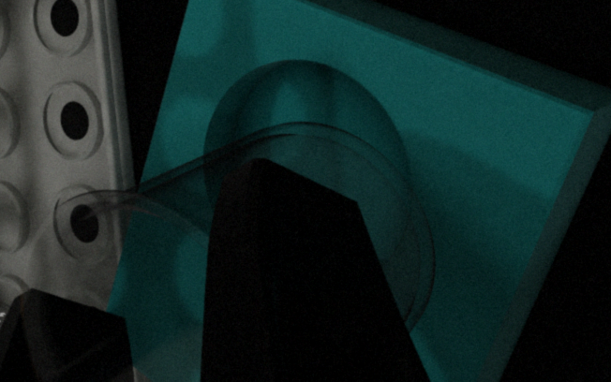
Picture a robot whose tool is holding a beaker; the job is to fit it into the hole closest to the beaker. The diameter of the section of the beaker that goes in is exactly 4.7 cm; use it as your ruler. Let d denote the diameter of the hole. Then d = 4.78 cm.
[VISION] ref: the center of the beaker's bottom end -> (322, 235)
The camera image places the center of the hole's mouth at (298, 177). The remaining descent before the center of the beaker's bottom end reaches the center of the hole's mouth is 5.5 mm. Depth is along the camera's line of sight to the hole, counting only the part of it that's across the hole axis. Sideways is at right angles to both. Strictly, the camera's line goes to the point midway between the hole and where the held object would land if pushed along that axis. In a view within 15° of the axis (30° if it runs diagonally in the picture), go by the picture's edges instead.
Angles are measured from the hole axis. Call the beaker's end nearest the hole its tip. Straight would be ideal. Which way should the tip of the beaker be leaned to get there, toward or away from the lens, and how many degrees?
Away from the lens, 3°
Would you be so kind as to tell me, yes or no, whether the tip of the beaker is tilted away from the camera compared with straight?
No
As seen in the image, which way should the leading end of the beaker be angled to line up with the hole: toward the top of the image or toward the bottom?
bottom
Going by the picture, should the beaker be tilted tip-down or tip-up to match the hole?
tip-down
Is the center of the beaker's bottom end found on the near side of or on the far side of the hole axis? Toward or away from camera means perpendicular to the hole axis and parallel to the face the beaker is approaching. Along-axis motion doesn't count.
Near side
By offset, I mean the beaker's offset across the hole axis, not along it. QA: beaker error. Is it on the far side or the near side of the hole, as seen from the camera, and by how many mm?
Near side, 3.1 mm
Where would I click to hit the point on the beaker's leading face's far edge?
(239, 265)
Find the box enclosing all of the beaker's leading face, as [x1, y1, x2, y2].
[225, 121, 437, 346]
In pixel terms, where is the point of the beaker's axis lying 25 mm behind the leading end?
(252, 283)
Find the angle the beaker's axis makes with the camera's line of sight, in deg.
36
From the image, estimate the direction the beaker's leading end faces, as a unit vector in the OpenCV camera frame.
[0.63, -0.20, 0.75]
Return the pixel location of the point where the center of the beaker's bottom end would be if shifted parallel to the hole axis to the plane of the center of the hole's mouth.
(335, 228)
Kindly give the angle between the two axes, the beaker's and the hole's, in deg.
6
